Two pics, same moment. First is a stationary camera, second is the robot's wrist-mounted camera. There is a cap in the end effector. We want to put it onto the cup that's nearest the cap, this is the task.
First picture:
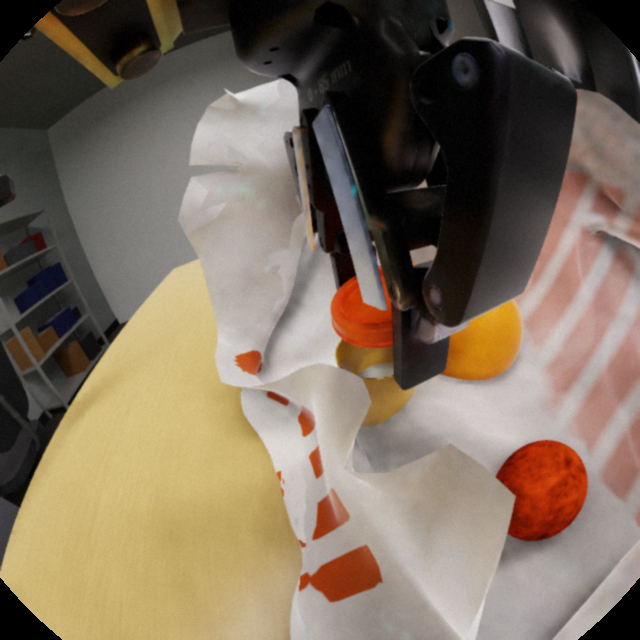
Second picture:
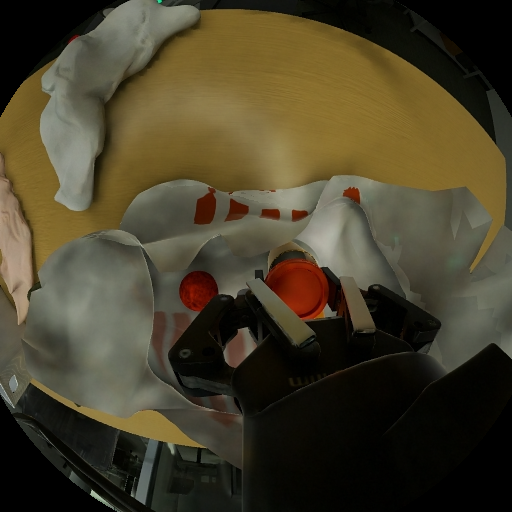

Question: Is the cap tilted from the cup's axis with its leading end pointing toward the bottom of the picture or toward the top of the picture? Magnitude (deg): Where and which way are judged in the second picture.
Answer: down, 7°
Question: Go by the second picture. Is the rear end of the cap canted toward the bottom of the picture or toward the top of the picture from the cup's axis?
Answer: up
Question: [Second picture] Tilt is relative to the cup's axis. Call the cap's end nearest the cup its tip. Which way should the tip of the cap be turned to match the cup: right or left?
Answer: Left
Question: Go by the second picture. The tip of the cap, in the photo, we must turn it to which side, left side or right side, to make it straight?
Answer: left
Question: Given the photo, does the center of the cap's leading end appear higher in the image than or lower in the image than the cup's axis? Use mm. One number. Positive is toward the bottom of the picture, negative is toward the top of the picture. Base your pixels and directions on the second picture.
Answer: 6
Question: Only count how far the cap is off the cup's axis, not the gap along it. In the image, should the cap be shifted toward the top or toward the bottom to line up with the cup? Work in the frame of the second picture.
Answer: Toward the top
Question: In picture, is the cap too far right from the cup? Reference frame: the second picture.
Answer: No
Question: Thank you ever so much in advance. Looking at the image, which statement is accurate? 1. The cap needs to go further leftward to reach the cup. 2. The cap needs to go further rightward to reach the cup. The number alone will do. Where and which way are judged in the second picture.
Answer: 2
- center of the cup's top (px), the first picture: (379, 346)
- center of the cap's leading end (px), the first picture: (388, 305)
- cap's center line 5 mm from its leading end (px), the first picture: (385, 296)
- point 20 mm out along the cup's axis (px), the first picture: (373, 310)
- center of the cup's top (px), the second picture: (294, 274)
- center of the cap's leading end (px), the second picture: (295, 291)
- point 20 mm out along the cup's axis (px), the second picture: (300, 283)
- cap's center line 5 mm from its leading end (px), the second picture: (297, 293)
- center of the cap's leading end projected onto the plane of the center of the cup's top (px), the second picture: (289, 280)
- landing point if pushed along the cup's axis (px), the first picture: (393, 346)
